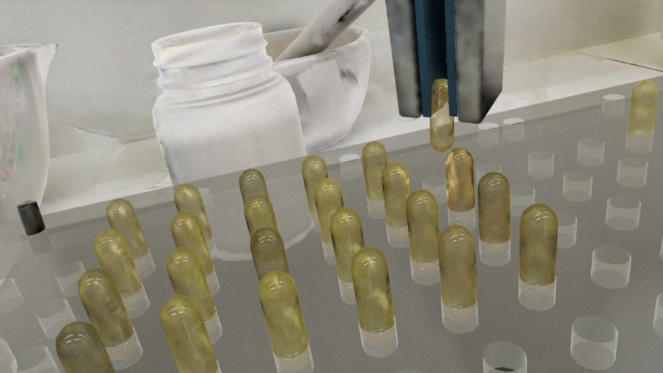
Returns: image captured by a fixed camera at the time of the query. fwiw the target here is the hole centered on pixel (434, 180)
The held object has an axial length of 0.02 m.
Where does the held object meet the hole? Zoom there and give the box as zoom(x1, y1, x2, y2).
zoom(370, 60, 530, 220)
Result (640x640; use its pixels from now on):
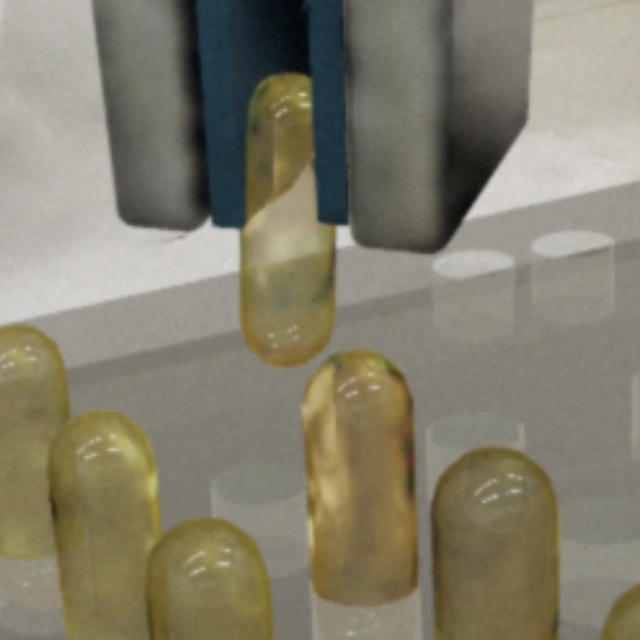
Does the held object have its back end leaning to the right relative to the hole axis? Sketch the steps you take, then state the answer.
Bottom at x=286, y=364
10 mm back along its center line: x=287, y=220
If it were straight, that would be at x=277, y=220
The difference has a component of 9.9 px to the right
At about 15.92 px/mm, that's 9.9 / 15.92 = 0.6 mm
Its back end leans asin(0.6 / 10) = 3° that way, so its bottom points to the left
Final answer: yes
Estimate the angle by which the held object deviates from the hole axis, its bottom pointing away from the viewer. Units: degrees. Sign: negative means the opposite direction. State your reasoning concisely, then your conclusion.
If it were straight, the held object would be seen about 68° from end-on
It's seen about 67° from end-on
Its back end leans 68 - 67 = 1° toward the viewer, so its bottom points away from the viewer
Final answer: +1
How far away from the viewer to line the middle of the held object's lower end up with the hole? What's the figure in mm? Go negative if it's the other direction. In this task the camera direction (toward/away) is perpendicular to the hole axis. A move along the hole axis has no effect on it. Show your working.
Bottom at x=286, y=364, hole at x=259, y=483
Gap along the axis ≈ 6.2 mm
Pushed straight in, it lands at x=291, y=449
Its miss has a component of 31.5 px away from the viewer
Scale that way ≈ 6.4 px/mm
Offset = 31.5 / 6.4 = 4.9 mm
Final answer: -4.9
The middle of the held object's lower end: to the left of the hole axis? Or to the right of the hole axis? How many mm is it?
right, 2.2 mm
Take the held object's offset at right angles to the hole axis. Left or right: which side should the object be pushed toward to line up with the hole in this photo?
left
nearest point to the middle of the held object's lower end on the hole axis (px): x=253, y=396
